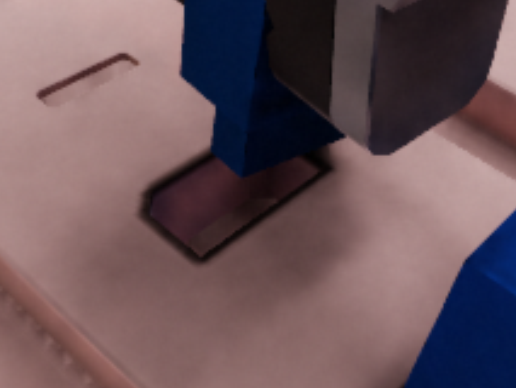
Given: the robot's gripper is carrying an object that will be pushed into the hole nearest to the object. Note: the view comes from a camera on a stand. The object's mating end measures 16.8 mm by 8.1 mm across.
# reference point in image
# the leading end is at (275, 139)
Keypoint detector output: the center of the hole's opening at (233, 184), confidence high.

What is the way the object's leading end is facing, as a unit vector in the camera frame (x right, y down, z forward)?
[-0.22, 0.76, 0.61]
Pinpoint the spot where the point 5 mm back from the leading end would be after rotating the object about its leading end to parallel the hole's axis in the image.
(275, 106)
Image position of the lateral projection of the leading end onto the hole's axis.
(231, 164)
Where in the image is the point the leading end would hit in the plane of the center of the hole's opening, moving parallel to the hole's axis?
(275, 159)
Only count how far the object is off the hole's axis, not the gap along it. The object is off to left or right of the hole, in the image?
Right
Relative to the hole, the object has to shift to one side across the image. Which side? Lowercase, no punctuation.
left
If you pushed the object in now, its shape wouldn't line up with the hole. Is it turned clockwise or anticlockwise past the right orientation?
It's turned clockwise past it.
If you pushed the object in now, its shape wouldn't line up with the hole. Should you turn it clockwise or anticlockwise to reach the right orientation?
Turn it anticlockwise.
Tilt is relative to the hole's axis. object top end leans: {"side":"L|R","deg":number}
{"side":"R","deg":9}
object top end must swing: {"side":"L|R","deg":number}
{"side":"L","deg":9}
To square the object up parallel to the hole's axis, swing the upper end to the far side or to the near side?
Near side
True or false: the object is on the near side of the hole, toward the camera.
False
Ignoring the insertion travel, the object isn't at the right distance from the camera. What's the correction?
Bring it closer to the camera.
